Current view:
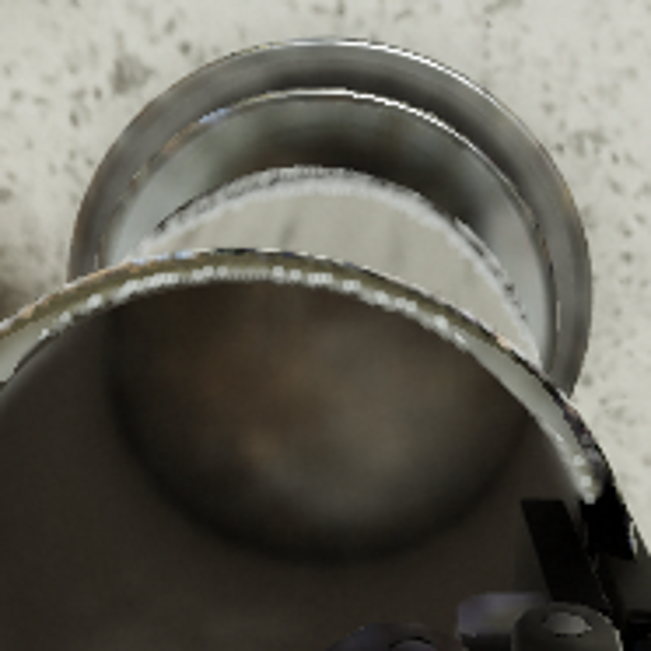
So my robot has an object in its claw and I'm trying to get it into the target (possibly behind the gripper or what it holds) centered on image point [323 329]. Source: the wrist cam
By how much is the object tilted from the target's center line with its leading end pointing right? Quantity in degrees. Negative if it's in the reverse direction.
1
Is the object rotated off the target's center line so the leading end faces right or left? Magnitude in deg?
right, 1 degree
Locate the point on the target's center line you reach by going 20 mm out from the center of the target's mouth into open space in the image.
(317, 357)
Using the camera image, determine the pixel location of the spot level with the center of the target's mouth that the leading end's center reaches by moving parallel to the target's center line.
(328, 327)
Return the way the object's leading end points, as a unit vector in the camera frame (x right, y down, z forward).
[0.04, -0.38, 0.92]
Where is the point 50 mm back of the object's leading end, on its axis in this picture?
(288, 498)
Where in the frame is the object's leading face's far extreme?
(282, 551)
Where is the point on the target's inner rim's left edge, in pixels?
(100, 283)
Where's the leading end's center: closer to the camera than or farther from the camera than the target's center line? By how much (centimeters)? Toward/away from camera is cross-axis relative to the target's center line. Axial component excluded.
closer, 0.06 cm
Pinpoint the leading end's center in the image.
(318, 376)
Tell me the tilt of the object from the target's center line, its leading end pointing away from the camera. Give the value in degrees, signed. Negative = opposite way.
-4
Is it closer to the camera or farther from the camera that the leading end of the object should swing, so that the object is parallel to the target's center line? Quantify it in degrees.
farther, 4 degrees
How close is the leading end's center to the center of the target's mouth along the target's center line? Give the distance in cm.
Hard to tell at this size: about 2.60 to 5.30 cm. A closer look would help.
